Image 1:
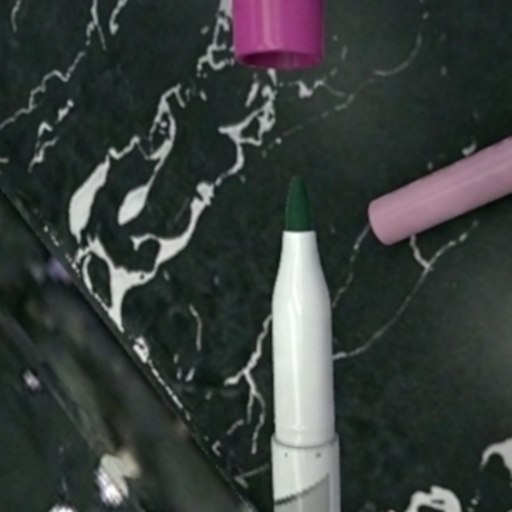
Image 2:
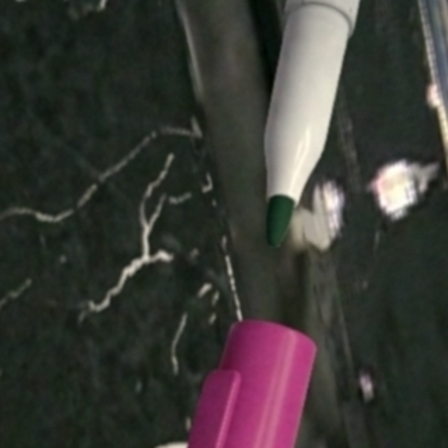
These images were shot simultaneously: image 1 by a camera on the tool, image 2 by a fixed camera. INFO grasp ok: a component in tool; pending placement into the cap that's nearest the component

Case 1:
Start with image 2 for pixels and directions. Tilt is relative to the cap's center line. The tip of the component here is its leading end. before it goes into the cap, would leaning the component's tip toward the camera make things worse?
yes

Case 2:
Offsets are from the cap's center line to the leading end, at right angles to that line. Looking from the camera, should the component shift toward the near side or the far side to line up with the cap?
Near side

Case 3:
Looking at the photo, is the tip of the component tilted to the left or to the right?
To the right.

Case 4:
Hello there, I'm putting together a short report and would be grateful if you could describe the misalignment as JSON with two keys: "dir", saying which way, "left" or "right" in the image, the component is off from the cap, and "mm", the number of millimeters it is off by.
{"dir": "left", "mm": 2.9}

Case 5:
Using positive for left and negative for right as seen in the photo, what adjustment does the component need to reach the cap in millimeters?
-2.9 mm
